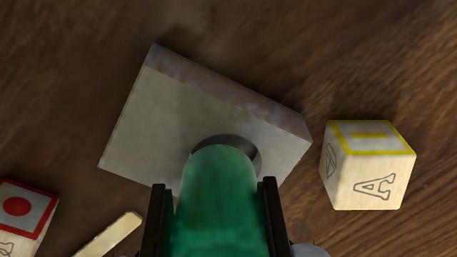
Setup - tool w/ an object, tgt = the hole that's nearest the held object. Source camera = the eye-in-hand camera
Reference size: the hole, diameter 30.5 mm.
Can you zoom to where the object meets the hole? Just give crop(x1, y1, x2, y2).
crop(60, 37, 280, 257)
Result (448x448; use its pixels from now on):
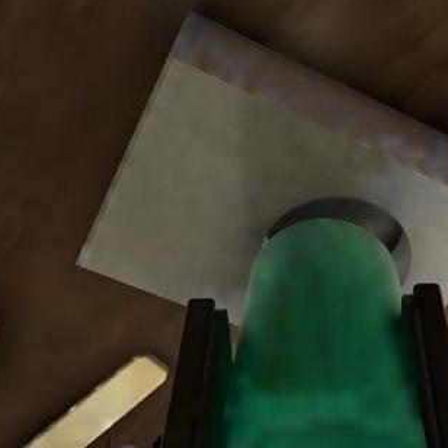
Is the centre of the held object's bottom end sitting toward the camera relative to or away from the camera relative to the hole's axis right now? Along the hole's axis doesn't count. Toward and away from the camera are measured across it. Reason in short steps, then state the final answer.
Leading end at (324, 284), hole at (336, 260)
Gap along the axis ≈ 5.8 mm
Pushed straight in, it lands at (323, 267)
Its miss has a component of 5.9 px away from the camera
Scale that way ≈ 4.0 px/mm
Offset = 5.9 / 4.0 = 1.5 mm
So: Away
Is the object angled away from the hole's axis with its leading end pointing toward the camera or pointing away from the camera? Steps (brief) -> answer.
If it were straight, the object would be seen about 38° from end-on
It's seen about 29° from end-on
Its rear end leans 38 - 29 = 9° toward the camera, so its leading end points away from the camera
So: Away
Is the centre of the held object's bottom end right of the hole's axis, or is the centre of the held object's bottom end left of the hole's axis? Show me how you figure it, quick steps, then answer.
Leading end at (324, 284), hole at (336, 260)
Gap along the axis ≈ 5.8 mm
Pushed straight in, it lands at (323, 267)
Its miss has a component of 12.8 px left
Scale that way ≈ 4.93 px/mm
Offset = 12.8 / 4.93 = 2.6 mm
So: Left
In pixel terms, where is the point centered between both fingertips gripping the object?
(325, 345)
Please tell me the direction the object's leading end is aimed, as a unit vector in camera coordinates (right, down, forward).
[-0.03, -0.36, 0.93]
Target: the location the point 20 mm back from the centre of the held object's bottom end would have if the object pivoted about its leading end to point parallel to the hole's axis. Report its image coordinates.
(325, 355)
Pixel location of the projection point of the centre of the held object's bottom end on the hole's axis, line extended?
(337, 278)
